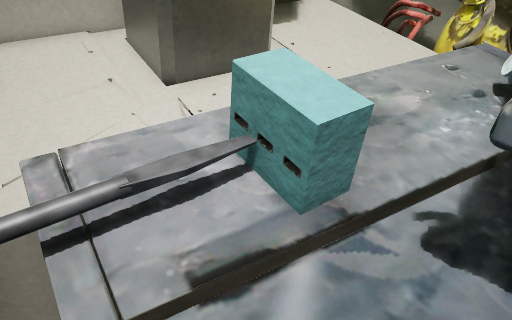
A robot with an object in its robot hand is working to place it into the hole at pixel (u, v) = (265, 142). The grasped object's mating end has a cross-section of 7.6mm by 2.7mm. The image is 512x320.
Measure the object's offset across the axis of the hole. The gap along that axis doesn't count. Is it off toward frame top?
Yes
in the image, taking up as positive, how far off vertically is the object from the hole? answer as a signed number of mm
+3 mm
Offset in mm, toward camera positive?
-6 mm
